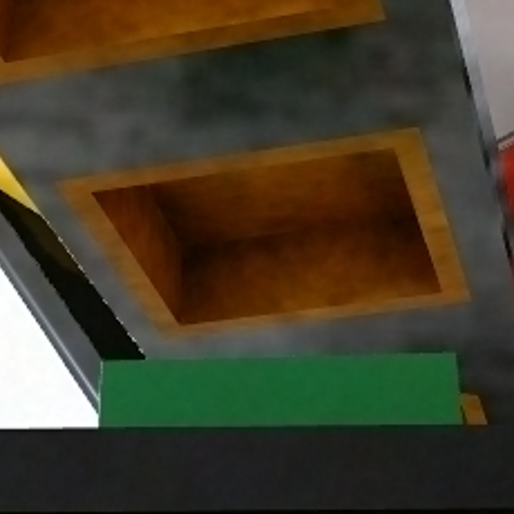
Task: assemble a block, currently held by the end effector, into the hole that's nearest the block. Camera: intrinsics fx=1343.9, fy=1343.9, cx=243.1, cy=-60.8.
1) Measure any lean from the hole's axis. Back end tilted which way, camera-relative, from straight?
Away from the camera.

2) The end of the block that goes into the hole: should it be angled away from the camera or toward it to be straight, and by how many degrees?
Away from the camera, 7.4°

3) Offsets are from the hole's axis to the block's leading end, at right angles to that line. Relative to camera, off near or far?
Near
